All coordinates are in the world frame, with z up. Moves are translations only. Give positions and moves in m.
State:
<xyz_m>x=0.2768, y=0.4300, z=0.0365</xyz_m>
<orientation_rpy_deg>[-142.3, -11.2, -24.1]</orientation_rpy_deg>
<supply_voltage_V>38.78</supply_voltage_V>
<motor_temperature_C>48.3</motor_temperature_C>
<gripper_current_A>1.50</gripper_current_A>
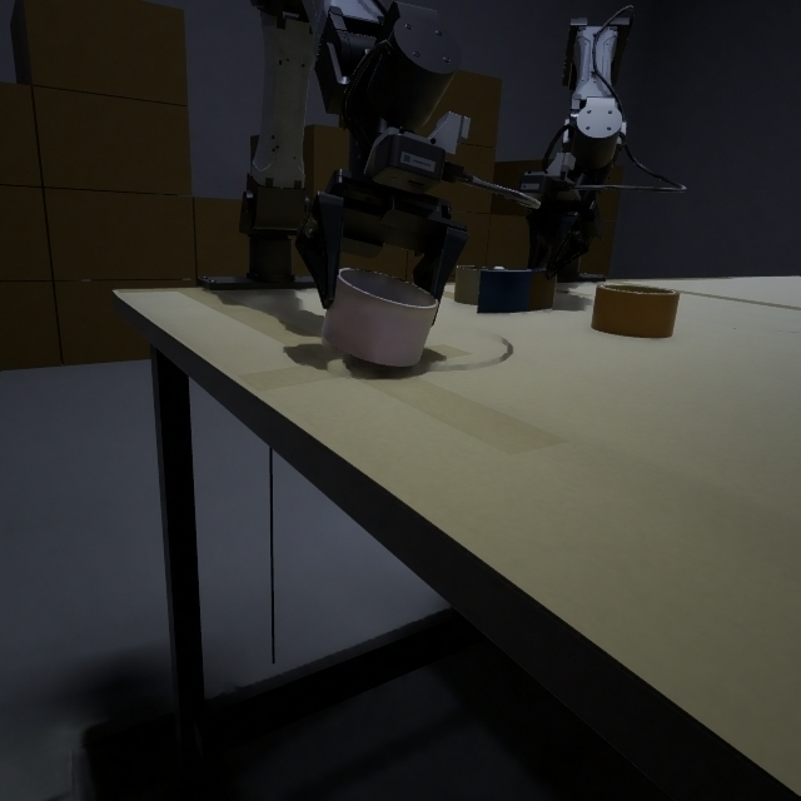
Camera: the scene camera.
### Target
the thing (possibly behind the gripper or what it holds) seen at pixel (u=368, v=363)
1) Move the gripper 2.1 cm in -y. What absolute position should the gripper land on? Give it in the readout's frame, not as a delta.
x=0.2768, y=0.4090, z=0.0365
